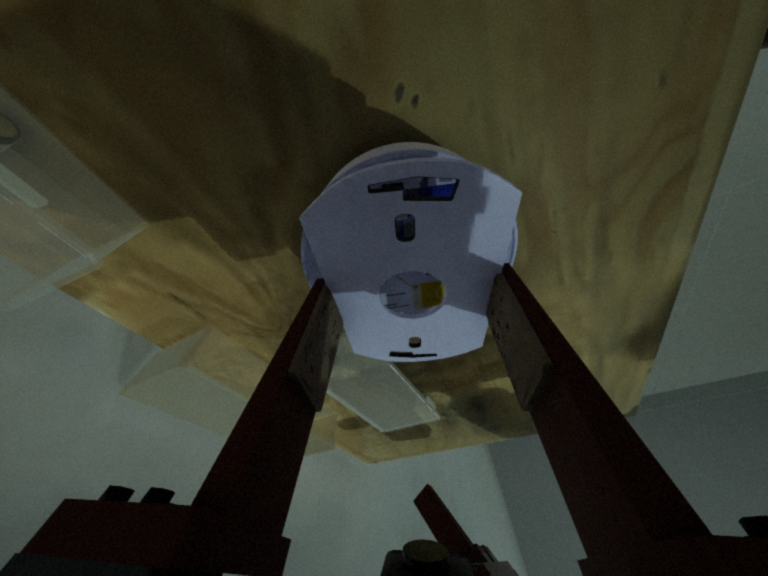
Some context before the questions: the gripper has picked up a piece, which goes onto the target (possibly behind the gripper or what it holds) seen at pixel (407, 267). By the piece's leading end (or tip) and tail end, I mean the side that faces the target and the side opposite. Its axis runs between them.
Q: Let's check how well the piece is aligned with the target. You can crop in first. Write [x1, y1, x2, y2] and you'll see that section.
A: [240, 40, 630, 430]
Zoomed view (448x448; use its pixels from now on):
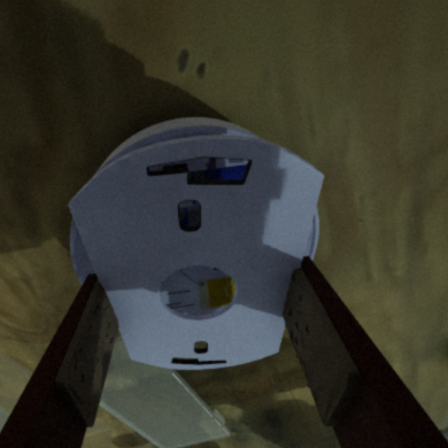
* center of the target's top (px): (192, 260)
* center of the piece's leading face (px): (196, 291)
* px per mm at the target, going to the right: 2.5
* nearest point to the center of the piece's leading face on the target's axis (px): (198, 300)
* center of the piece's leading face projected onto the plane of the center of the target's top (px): (190, 252)
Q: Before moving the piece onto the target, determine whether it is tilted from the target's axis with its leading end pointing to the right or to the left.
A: right
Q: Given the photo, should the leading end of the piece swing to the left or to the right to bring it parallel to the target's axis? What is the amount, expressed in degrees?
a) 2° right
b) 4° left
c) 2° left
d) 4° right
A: b
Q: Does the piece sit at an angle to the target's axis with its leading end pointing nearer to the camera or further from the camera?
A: nearer
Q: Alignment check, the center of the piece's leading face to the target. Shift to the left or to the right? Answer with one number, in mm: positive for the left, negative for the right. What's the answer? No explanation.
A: -0.4
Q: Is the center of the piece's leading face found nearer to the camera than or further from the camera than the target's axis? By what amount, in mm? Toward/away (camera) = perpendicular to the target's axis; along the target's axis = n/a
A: nearer, 4.1 mm
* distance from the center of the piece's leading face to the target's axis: 4.1 mm
